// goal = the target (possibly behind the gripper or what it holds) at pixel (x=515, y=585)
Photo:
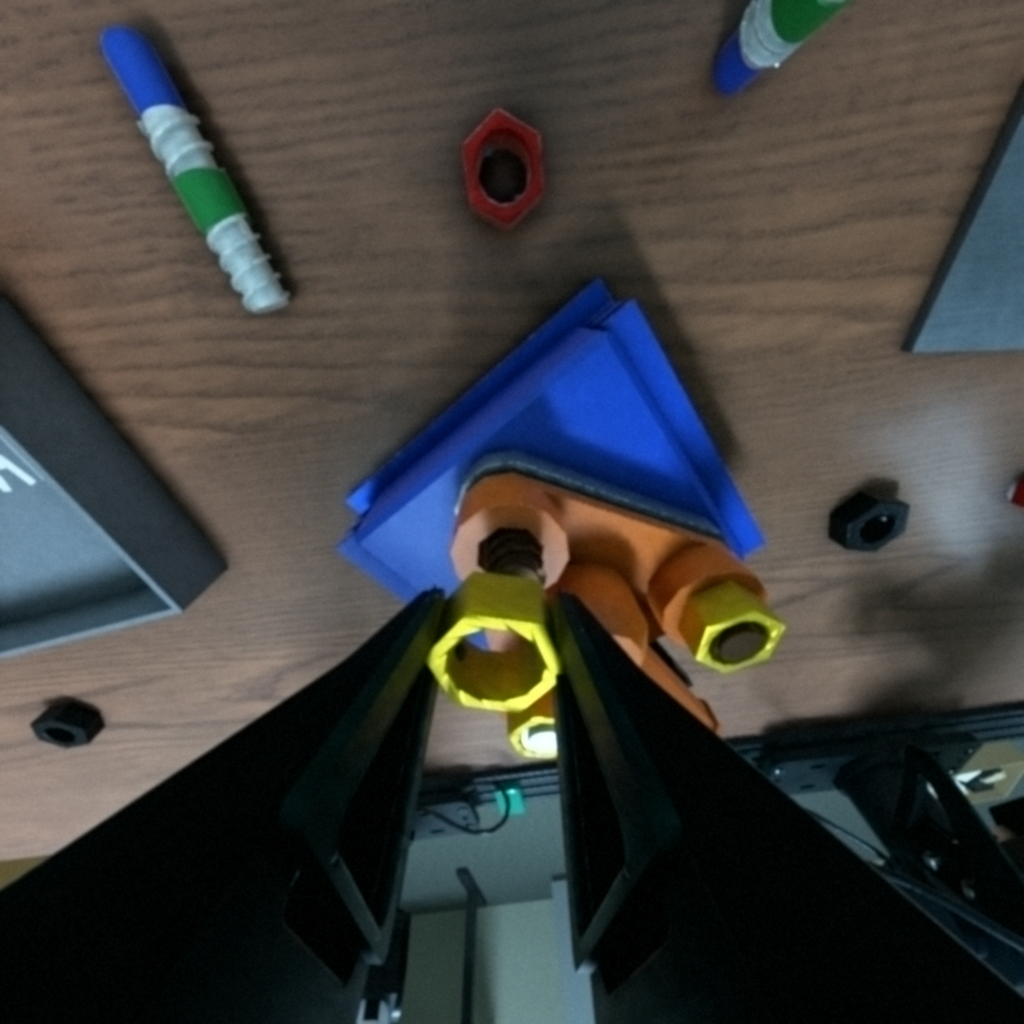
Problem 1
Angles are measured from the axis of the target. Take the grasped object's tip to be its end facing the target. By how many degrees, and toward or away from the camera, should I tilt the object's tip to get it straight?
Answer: 4 degrees, toward the camera.
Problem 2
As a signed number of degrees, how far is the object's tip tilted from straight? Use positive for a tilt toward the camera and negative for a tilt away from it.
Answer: -4°
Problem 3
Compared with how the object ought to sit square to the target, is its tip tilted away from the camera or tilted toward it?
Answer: Away from the camera
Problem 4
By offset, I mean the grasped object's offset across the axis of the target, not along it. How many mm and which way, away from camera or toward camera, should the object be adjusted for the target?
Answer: 2.7 mm away from the camera.
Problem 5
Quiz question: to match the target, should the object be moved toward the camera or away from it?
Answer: Away from it
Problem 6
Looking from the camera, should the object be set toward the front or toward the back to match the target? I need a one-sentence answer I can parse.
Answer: It should be set toward the back.
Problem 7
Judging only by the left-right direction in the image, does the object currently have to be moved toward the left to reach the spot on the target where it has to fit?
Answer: No
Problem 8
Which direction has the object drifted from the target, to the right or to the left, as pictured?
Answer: It has drifted to the left.
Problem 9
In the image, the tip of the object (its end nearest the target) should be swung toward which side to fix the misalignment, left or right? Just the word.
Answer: left
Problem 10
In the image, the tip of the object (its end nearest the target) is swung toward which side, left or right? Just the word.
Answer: right
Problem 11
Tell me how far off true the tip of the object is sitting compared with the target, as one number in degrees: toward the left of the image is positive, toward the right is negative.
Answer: -3°
